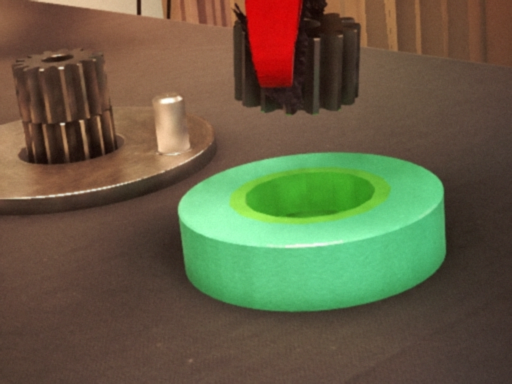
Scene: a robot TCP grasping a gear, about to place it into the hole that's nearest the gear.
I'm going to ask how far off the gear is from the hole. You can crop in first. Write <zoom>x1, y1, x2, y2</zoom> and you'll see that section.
<zoom>210, 0, 450, 240</zoom>
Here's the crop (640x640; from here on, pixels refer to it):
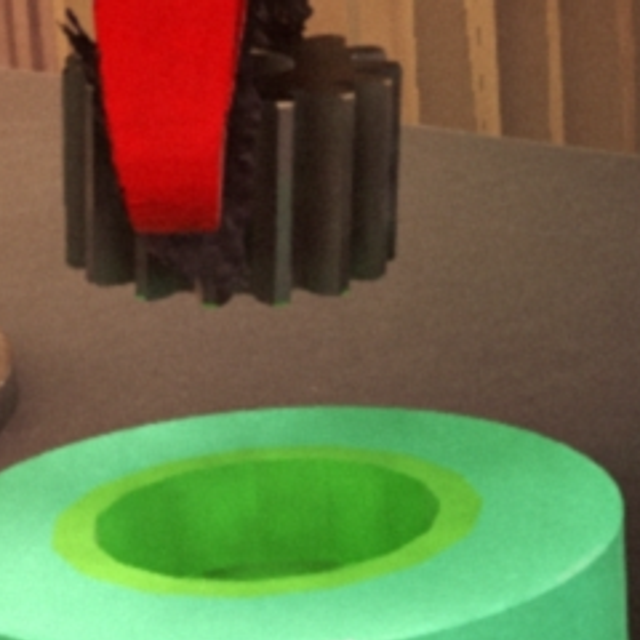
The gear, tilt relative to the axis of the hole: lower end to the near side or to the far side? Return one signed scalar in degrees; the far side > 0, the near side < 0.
2
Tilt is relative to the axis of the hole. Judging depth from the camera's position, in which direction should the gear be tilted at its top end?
Away from the camera's position
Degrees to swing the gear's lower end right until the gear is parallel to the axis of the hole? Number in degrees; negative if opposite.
5
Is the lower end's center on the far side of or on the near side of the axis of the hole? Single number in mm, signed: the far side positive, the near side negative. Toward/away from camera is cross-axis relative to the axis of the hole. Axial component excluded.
0.1
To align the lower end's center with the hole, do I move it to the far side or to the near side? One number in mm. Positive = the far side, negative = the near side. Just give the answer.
-0.1
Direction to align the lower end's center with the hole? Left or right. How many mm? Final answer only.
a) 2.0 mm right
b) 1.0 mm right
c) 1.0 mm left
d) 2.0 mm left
a
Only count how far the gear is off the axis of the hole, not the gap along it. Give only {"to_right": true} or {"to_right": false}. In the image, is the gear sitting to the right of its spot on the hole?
{"to_right": false}
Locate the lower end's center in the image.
[228, 256]
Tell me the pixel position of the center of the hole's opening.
[265, 516]
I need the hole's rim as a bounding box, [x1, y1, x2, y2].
[94, 458, 440, 580]
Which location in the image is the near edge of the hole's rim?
[271, 579]
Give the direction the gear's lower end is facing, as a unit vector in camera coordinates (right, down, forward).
[0.00, 0.93, 0.38]
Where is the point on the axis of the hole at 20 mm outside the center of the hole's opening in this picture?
[253, 372]
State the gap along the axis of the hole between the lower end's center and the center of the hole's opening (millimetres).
35.7
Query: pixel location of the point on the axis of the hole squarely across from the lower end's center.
[244, 255]
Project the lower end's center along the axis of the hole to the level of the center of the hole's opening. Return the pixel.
[250, 517]
